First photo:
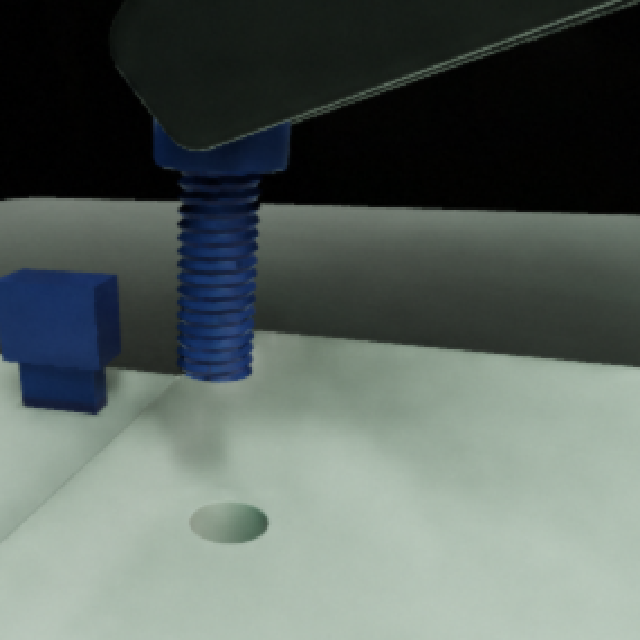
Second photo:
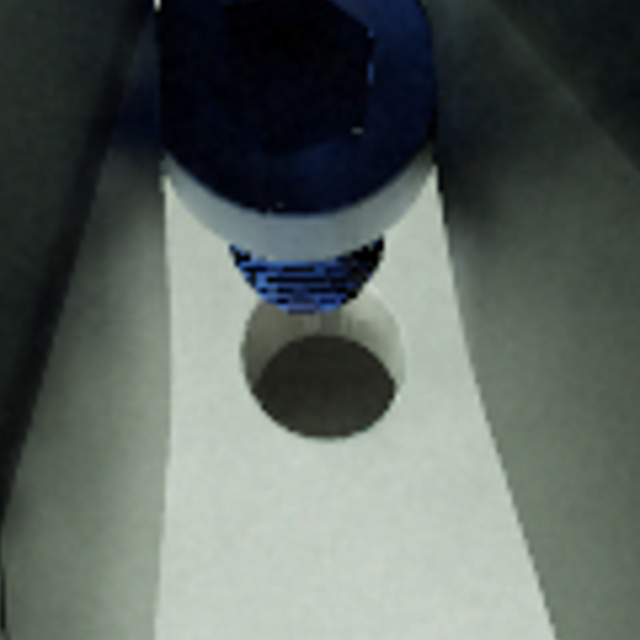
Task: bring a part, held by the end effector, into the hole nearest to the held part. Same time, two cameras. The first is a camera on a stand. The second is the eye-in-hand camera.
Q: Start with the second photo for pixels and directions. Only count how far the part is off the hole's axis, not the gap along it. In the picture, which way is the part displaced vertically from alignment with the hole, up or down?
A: Up

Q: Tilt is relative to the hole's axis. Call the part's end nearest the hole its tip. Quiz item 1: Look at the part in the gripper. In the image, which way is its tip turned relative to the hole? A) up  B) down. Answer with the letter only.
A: A

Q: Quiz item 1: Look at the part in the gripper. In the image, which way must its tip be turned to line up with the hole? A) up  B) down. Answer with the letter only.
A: B
